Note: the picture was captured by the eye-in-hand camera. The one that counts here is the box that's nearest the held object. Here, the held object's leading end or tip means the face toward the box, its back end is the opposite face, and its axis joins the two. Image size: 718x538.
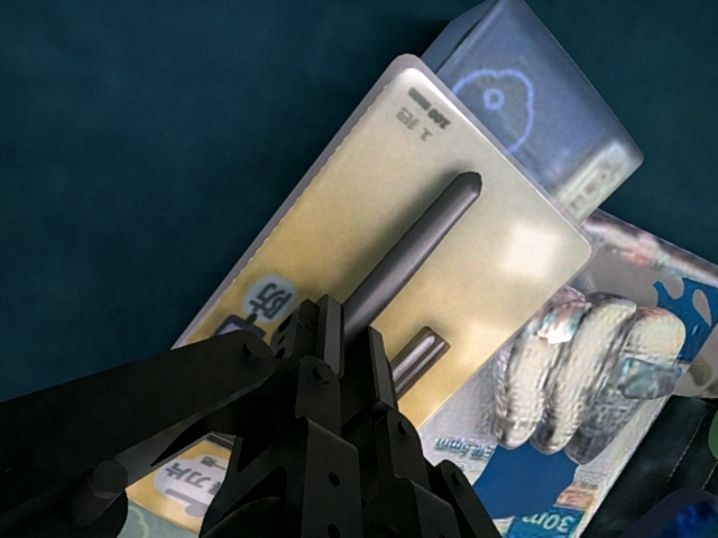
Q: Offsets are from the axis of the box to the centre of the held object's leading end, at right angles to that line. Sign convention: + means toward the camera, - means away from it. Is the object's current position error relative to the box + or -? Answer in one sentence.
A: The error is +.
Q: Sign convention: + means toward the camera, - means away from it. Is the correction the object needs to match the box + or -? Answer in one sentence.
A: The correction is -.
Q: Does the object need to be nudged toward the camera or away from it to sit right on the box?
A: Away from it
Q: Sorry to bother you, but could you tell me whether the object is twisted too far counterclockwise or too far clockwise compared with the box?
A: Counterclockwise
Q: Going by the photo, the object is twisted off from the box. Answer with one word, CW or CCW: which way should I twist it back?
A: CW
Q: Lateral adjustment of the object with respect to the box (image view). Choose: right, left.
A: Left
